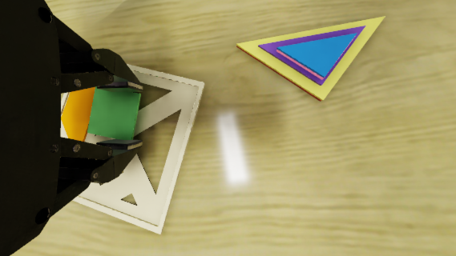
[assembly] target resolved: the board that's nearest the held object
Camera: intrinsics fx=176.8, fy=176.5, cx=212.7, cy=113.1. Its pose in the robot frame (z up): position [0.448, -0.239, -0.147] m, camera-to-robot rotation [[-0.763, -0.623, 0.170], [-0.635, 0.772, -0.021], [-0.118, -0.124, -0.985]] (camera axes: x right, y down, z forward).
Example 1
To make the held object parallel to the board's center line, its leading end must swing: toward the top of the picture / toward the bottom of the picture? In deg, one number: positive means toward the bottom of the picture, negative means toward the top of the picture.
6
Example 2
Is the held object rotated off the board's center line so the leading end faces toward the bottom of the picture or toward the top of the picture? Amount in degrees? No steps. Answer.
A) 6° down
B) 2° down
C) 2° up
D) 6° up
D
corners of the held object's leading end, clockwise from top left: (97, 86), (141, 93), (132, 141), (89, 132)
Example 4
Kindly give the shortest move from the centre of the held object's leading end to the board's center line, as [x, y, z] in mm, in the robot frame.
[-11.7, 14.7, 0.0]
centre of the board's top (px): (116, 134)
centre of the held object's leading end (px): (114, 113)
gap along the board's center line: 0.55 cm
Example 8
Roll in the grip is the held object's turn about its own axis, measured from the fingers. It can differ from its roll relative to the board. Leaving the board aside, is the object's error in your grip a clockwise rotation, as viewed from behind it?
Yes
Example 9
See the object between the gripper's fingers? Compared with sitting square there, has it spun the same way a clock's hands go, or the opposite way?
It has spun the same way as a clock's hands, by 10°.
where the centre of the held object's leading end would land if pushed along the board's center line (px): (118, 114)
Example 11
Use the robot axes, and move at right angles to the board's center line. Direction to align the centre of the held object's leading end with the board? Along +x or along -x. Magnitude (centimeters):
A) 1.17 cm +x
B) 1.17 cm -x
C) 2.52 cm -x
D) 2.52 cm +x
B
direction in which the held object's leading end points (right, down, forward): [0.12, 0.02, 0.99]
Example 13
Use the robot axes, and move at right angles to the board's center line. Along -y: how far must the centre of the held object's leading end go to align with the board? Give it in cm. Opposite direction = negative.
-1.47
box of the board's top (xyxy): [37, 58, 199, 226]
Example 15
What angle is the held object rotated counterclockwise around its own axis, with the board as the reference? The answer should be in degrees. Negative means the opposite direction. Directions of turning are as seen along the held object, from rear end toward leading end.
5
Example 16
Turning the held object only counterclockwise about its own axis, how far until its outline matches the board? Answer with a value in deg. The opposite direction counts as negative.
-5
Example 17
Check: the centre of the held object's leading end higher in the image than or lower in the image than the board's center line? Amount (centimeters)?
higher, 1.87 cm
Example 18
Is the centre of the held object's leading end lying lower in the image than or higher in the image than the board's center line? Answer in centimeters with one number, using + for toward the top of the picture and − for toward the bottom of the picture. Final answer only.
1.87
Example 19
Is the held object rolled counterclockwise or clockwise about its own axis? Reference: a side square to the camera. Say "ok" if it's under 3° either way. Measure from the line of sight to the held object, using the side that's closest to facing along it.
clockwise
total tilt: 6°
